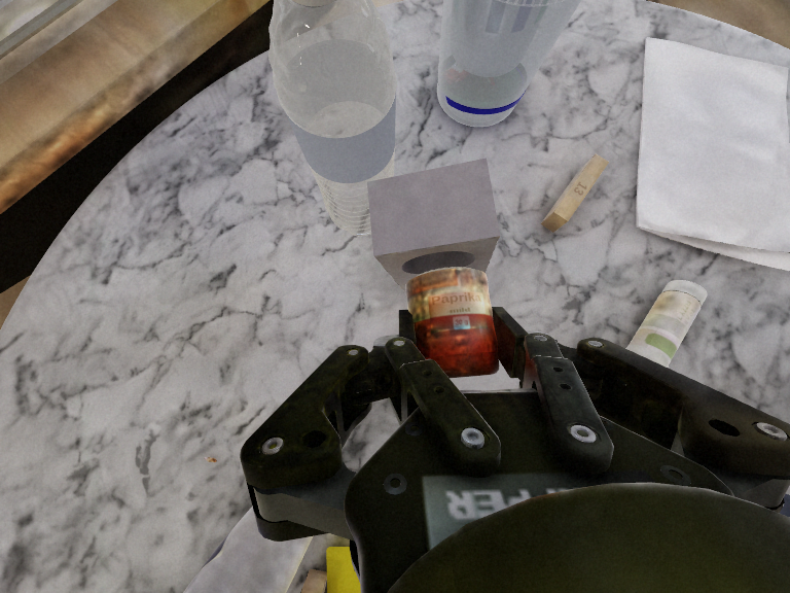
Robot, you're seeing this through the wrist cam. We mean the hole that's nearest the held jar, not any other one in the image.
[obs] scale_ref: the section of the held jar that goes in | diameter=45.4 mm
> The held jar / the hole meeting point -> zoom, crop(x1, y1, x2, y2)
crop(350, 170, 570, 390)
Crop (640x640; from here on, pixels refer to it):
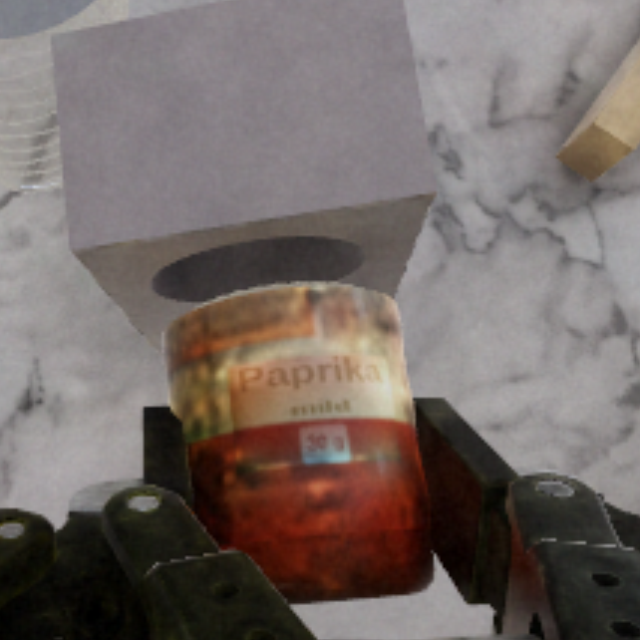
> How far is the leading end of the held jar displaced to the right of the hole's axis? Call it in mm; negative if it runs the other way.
2.8
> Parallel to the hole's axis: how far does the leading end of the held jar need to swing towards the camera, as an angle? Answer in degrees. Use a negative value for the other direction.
4
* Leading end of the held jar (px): (276, 312)
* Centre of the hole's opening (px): (257, 273)
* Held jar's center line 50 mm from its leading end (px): (310, 575)
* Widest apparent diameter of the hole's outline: 216 px
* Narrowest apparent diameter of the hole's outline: 60 px
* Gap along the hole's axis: 13.4 mm
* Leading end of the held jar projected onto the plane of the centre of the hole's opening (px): (267, 246)
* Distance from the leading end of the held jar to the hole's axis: 18.0 mm
